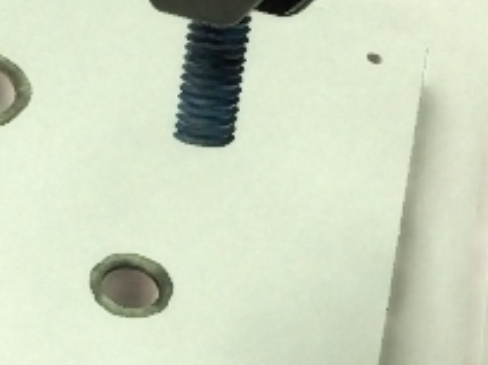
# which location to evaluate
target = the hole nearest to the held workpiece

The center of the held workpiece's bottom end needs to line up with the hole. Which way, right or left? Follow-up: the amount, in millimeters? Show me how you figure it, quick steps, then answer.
Bottom at (203, 138), hole at (130, 286)
Gap along the axis ≈ 32.3 mm
Pushed straight in, it lands at (159, 297)
Its miss has a component of 30.3 px right
Scale that way ≈ 6.64 px/mm
Offset = 30.3 / 6.64 = 4.6 mm
=> 4.6 mm left
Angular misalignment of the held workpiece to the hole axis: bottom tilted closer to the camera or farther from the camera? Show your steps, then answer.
If it were straight, the held workpiece would be seen about 50° from end-on
It's seen about 73° from end-on
Its back end leans 73 - 50 = 23° farther from the camera, so its bottom points closer to the camera
=> closer
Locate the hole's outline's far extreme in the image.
(136, 265)
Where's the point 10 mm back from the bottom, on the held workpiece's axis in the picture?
(213, 63)
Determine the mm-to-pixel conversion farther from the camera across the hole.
4.9
